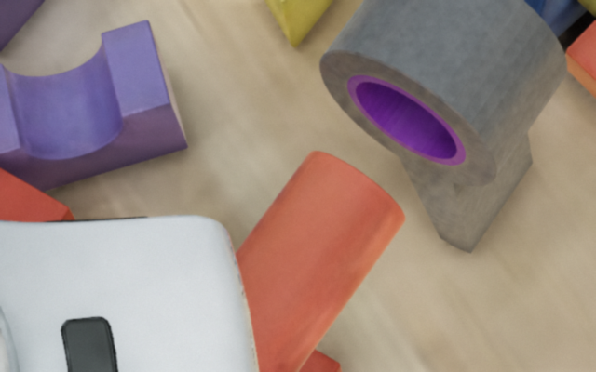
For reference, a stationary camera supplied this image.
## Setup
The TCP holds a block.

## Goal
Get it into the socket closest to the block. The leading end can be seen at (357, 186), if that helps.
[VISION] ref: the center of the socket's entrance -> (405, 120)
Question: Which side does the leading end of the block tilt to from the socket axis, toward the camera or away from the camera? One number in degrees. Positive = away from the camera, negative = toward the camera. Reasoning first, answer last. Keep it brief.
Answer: Leading end at (357, 186)
50 mm back along its center line: (265, 311)
If it were straight, that would be at (268, 311)
The difference has a component of 2.1 px away from the camera
At about 0.7 px/mm, that's 2.1 / 0.7 = 3.0 mm
Its tail end leans asin(3.0 / 50) = 3° that way, so its leading end points toward the camera
So: -3

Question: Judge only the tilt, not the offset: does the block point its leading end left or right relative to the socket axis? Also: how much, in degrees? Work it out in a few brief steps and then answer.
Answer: Leading end at (357, 186)
50 mm back along its center line: (265, 311)
If it were straight, that would be at (268, 311)
The difference has a component of 1.7 px left
At about 3.21 px/mm, that's 1.7 / 3.21 = 0.5 mm
Its tail end leans asin(0.5 / 50) = 1° that way, so its leading end points right
So: right, 1°

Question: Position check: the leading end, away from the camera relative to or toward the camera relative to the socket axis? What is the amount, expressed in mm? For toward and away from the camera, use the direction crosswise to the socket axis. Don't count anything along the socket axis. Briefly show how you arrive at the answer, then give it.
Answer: Leading end at (357, 186), socket at (405, 120)
Gap along the axis ≈ 27.6 mm
Pushed straight in, it lands at (405, 120)
Its miss has a component of 0.3 px toward the camera
Scale that way ≈ 1.06 px/mm
Offset = 0.3 / 1.06 = 0.3 mm
So: toward, 0.3 mm

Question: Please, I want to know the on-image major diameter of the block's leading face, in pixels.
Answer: 118 px

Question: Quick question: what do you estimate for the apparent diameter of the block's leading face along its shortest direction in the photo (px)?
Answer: 28 px
